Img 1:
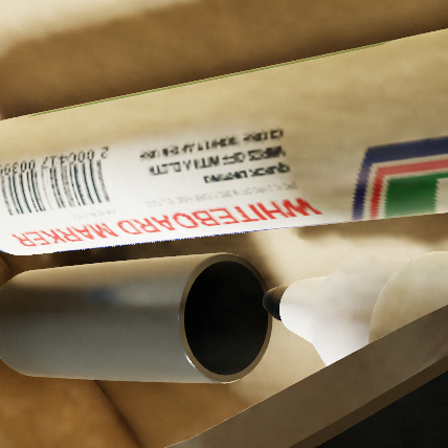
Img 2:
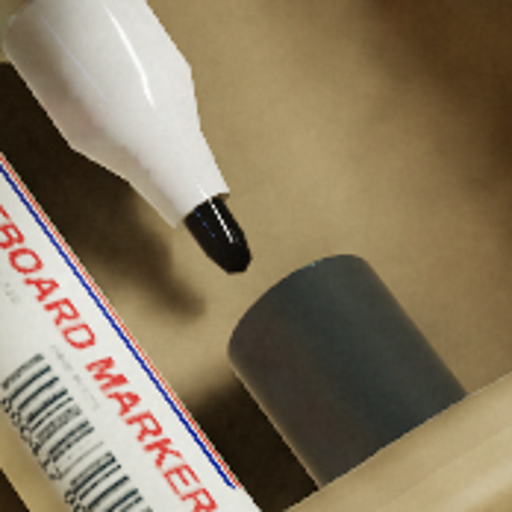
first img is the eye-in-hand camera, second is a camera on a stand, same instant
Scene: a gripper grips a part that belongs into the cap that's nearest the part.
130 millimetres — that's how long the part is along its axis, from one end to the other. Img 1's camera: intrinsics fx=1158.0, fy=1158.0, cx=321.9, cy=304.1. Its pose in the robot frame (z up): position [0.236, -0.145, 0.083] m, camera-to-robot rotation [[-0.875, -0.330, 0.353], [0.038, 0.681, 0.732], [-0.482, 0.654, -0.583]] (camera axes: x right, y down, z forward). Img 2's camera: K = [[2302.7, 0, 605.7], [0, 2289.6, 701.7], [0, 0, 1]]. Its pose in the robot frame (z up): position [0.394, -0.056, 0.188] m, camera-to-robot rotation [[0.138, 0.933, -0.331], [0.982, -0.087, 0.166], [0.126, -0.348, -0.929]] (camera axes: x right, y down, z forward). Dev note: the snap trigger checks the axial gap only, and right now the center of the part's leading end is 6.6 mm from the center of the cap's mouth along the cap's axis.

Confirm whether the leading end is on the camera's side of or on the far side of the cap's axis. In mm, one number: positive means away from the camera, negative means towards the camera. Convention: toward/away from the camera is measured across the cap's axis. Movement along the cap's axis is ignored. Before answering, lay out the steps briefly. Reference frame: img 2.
Img 2: leading end at (244, 272), cap at (298, 314)
Img 1: leading end at (269, 299), cap at (227, 317)
Let g be the gap along the axis, d the offset away from img 2's camera, and s the offset to the right in img 2
s ≈ -1.6 mm
In img 2 it looks 5.6 mm out along the axis: 0.91 g - 0.41 d = 5.6
In img 1 it looks 4.7 mm out along the axis: 0.7 g + 0.66 d + 0.28 s = 4.7
Solving: g = 6.5 mm, d = 0.9 mm
Final answer: 0.9

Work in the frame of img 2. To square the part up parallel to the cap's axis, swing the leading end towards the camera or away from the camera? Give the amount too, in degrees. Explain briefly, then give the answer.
Leading end at (244, 272)
20 mm back along its center line: (114, 84)
If it were straight, that would be at (122, 108)
The difference has a component of 30.9 px towards the camera
At about 6.09 px/mm, that's 30.9 / 6.09 = 5.1 mm
Its tail end leans asin(5.1 / 20) = 15° that way, so its leading end points away from the camera
Final answer: 15° towards
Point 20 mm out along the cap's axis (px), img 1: (360, 313)
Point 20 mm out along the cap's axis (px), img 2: (173, 147)
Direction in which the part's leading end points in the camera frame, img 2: [0.57, 0.82, 0.04]
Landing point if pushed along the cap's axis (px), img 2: (286, 328)
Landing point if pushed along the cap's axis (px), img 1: (228, 301)
